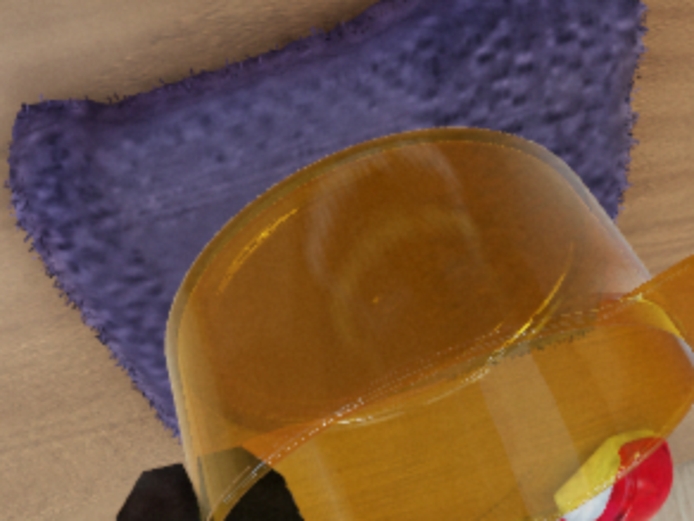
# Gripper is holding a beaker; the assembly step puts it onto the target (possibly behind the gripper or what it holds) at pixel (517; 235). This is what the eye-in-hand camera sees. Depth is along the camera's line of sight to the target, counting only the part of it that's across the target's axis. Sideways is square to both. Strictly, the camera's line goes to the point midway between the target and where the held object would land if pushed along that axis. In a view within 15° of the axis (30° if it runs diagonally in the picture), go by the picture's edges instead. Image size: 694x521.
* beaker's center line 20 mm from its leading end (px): (426, 391)
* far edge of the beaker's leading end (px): (447, 382)
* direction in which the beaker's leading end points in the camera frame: [-0.24, -0.83, 0.51]
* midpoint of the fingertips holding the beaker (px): (206, 483)
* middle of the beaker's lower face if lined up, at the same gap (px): (524, 246)
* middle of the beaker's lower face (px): (385, 300)
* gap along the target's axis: 3 mm
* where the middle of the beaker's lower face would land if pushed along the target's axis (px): (380, 287)
